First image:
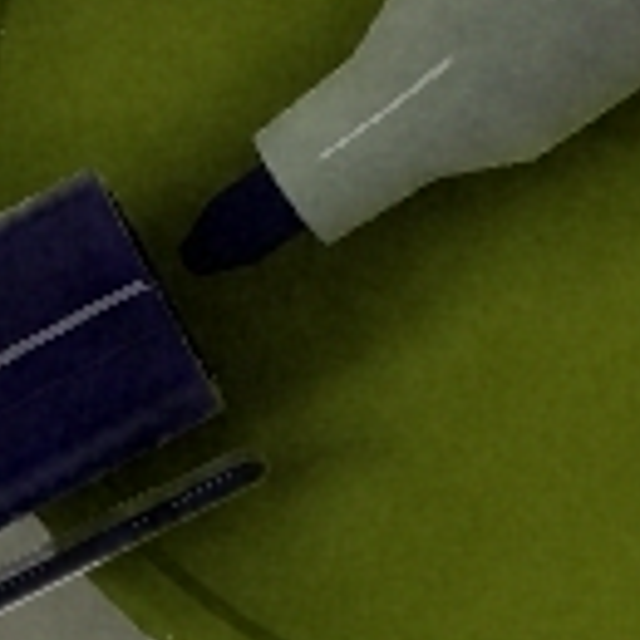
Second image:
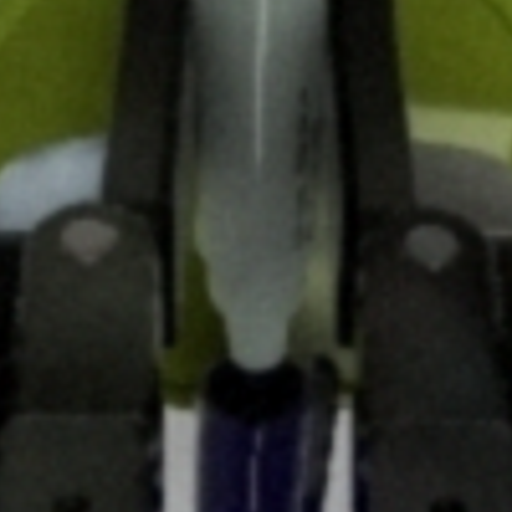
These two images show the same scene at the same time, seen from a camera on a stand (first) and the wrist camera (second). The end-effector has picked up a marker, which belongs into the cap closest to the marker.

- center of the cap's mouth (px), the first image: [160, 286]
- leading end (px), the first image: [182, 266]
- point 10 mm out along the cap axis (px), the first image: [316, 202]
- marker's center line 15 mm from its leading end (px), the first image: [402, 111]
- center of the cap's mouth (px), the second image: [255, 387]
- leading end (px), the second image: [257, 385]
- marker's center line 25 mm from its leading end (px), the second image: [257, 255]
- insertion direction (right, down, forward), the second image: [-0.05, 0.89, 0.46]
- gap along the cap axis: 1.7 mm
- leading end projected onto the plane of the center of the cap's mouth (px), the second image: [256, 395]
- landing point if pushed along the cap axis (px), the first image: [156, 280]
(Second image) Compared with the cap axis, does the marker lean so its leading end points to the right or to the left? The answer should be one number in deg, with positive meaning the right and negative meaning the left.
+2.5
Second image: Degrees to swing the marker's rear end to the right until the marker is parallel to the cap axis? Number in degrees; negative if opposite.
+2.5
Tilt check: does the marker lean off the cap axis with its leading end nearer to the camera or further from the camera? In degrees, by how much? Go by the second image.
further, 10.3°
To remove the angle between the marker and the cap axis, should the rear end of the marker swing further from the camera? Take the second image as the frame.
yes
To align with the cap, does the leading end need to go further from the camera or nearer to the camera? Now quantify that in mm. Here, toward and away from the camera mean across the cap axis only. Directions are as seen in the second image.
further, 1.5 mm
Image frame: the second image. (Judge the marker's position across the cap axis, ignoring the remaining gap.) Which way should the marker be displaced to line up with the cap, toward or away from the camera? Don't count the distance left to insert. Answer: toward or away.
away
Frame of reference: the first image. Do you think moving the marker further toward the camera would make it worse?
Yes
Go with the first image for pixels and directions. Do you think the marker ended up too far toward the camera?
Yes
